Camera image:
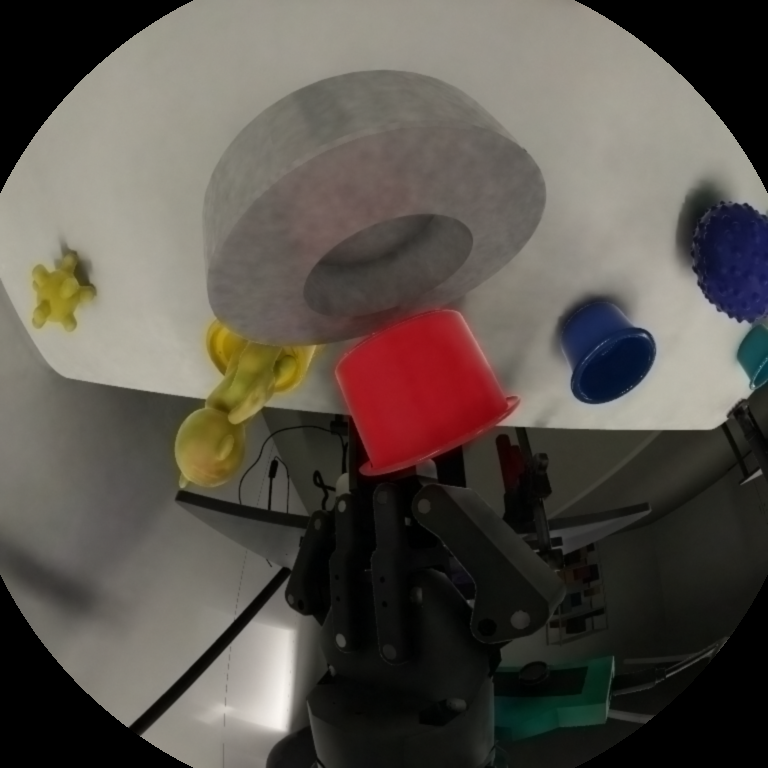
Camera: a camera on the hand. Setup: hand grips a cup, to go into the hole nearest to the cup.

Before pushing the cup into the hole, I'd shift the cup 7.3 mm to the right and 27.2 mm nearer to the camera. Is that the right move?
Not yet. Swing the cup's tail end 4° to the left, pivoting on its leading end. Then make that move, and slide it straight in.
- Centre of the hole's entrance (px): [391, 274]
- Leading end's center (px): [397, 341]
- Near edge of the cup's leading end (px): [387, 324]
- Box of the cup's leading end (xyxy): [335, 306, 456, 370]
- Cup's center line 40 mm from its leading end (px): [438, 430]
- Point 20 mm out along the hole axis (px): [413, 326]
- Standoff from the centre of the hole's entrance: 15.5 mm
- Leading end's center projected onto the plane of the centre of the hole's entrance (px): [384, 308]
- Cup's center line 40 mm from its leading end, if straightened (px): [431, 433]
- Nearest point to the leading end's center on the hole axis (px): [408, 314]
